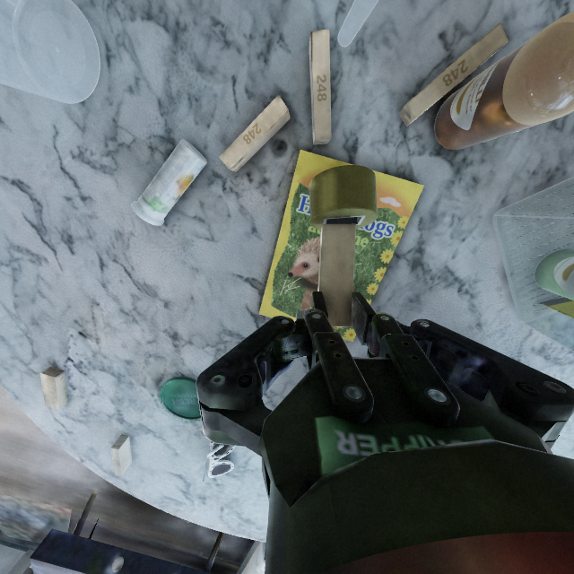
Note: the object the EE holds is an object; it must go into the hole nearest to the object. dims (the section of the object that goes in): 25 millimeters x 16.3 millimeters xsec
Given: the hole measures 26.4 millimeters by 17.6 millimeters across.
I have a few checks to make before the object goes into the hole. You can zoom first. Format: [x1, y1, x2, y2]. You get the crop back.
[250, 170, 440, 360]
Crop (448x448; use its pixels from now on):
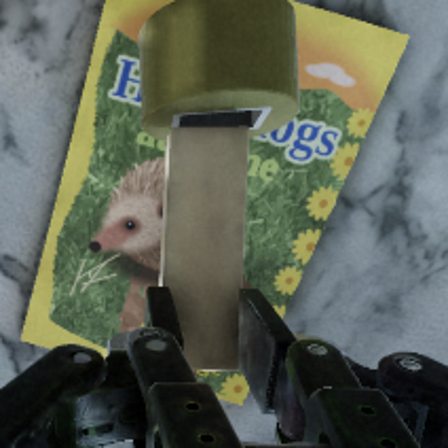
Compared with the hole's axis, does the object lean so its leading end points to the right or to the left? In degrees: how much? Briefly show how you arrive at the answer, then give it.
Leading end at (205, 133)
50 mm back along its center line: (203, 286)
If it were straight, that would be at (212, 286)
The difference has a component of 8.6 px to the left
At about 3.17 px/mm, that's 8.6 / 3.17 = 2.7 mm
Its tail end leans asin(2.7 / 50) = 3° that way, so its leading end points to the right
So: 3 deg right
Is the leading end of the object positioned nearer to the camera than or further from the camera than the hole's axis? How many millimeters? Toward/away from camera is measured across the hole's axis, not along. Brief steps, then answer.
Leading end at (205, 133), hole at (218, 121)
Gap along the axis ≈ 6.0 mm
Pushed straight in, it lands at (205, 115)
Its miss has a component of 6.9 px nearer to the camera
Scale that way ≈ 1.02 px/mm
Offset = 6.9 / 1.02 = 6.8 mm
So: 6.8 mm nearer
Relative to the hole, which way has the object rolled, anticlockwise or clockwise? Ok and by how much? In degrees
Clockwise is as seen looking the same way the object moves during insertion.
3 deg clockwise
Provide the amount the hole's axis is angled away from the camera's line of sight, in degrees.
71
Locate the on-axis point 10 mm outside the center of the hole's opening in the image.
(219, 150)
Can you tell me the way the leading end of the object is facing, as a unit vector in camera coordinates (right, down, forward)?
[0.03, -1.00, 0.05]
